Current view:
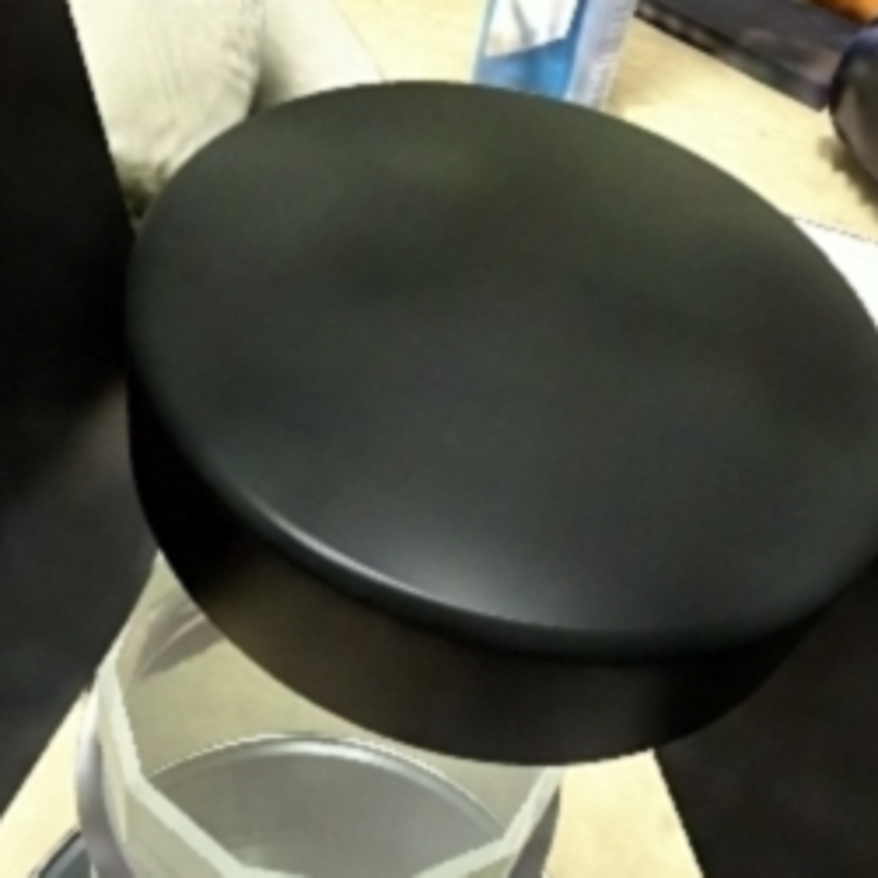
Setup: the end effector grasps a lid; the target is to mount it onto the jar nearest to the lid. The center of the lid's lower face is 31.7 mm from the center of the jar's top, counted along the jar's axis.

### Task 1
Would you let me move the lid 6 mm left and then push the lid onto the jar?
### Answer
Not yet. Tilt the lid's upper end 7.8° away from the camera, pivoting on its leading end. Then make that move, and slide it straight on.
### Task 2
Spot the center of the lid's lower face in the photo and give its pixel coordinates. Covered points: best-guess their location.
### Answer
(486,415)
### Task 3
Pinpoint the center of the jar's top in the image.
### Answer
(349,649)
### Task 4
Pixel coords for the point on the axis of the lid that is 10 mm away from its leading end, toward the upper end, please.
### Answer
(520,318)
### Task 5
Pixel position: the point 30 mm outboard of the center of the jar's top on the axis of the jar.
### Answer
(405,407)
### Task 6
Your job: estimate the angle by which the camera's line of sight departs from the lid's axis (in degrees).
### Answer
42.6
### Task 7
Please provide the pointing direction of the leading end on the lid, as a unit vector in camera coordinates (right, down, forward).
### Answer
[-0.18, 0.71, 0.68]
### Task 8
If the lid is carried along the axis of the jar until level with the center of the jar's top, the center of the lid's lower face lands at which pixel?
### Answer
(410,670)
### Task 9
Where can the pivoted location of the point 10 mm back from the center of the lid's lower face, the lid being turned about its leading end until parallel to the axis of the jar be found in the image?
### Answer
(519,304)
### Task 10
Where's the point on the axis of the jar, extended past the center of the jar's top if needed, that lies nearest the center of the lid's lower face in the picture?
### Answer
(409,390)
